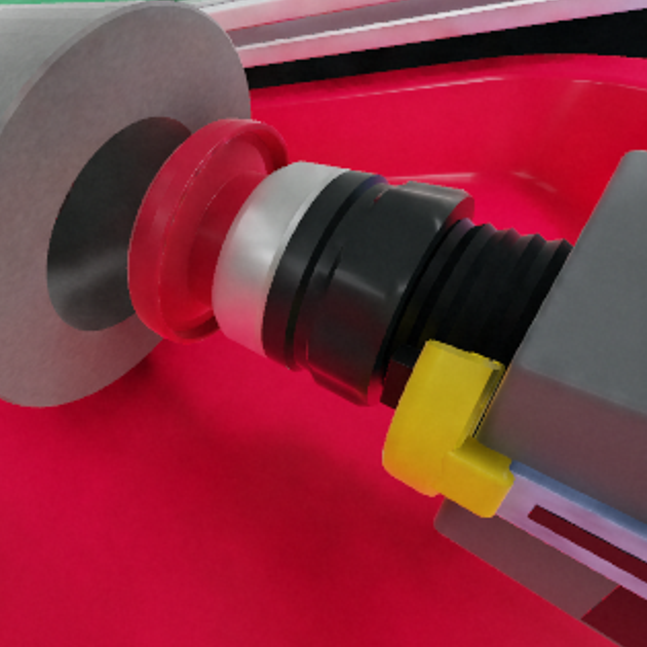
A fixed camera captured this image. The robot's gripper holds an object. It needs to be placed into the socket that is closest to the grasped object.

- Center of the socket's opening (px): (133, 231)
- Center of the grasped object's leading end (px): (187, 225)
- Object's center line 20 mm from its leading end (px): (311, 267)
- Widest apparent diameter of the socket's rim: 232 px
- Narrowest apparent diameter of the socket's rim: 129 px
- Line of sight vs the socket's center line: 58°
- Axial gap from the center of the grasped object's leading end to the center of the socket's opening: 5 mm
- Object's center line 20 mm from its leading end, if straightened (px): (309, 274)
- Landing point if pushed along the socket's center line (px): (163, 216)
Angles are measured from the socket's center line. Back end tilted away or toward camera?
toward
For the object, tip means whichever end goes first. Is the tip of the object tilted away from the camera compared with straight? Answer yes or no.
yes
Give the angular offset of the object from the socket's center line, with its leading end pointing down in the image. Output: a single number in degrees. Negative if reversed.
3
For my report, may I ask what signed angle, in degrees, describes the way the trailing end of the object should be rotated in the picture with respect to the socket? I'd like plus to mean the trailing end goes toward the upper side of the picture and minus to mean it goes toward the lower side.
-3°
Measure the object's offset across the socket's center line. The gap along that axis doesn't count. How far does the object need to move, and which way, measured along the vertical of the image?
5 mm toward the bottom
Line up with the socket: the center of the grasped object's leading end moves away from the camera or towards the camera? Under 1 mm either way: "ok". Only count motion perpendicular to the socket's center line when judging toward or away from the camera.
Towards
